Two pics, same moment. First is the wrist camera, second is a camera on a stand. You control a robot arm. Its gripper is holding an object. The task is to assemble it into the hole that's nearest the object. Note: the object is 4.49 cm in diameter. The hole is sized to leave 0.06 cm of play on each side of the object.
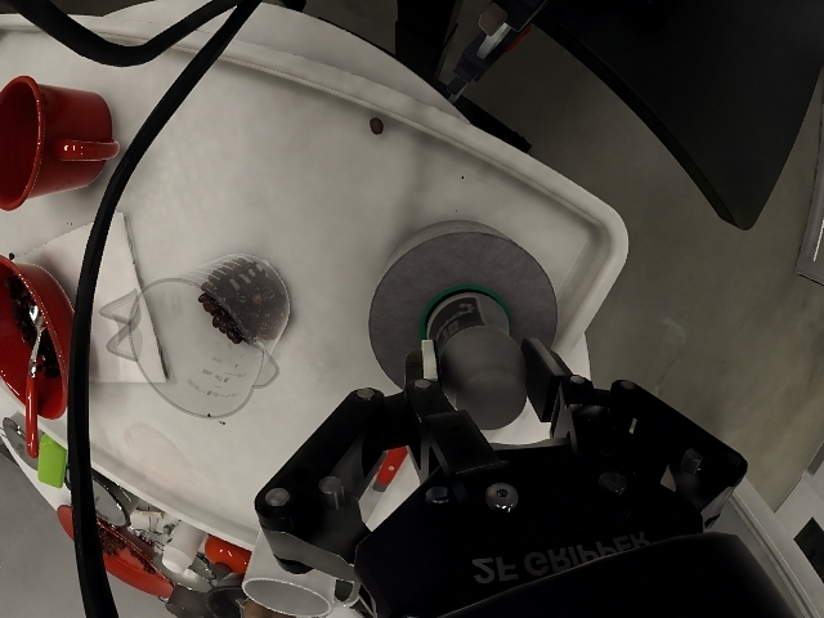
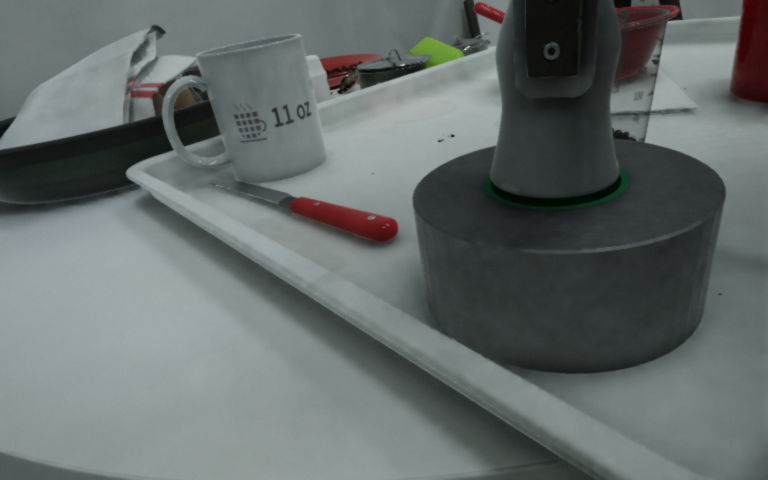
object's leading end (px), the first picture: [468, 331]
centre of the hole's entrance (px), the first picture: [466, 328]
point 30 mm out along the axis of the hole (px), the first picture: [474, 354]
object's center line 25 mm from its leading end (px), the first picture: [475, 352]
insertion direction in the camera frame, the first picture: [0.00, -0.36, 0.93]
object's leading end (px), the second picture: [552, 173]
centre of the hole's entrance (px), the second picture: [553, 180]
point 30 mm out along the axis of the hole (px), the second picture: [553, 99]
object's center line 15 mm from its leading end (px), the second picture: [553, 134]
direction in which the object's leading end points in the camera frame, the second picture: [0.14, 0.87, 0.47]
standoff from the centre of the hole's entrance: 0.0029 m
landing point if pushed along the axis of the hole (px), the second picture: [551, 181]
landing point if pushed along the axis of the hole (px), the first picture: [467, 329]

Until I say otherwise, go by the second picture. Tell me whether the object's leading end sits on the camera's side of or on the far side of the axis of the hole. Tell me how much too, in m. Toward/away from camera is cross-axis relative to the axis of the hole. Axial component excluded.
camera's side, 0.0007 m

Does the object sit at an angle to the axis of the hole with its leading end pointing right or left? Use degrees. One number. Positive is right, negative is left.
-1
